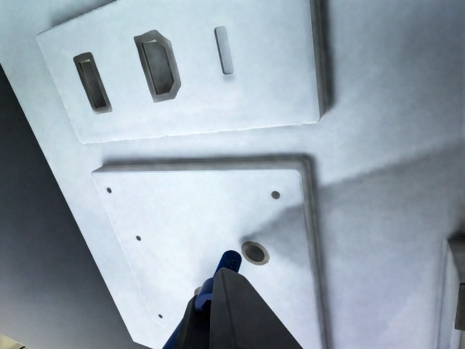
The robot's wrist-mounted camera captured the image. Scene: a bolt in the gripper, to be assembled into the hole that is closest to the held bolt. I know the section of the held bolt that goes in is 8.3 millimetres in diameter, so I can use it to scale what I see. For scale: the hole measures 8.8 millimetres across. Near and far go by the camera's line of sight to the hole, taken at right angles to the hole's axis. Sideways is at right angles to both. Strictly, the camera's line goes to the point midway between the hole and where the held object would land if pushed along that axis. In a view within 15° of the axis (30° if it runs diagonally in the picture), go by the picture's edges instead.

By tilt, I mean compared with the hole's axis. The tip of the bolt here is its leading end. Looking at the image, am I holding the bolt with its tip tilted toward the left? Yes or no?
Yes

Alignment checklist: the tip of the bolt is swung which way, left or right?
left

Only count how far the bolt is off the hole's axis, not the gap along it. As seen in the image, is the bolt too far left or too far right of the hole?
Too far left

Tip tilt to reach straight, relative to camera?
14° toward the camera.
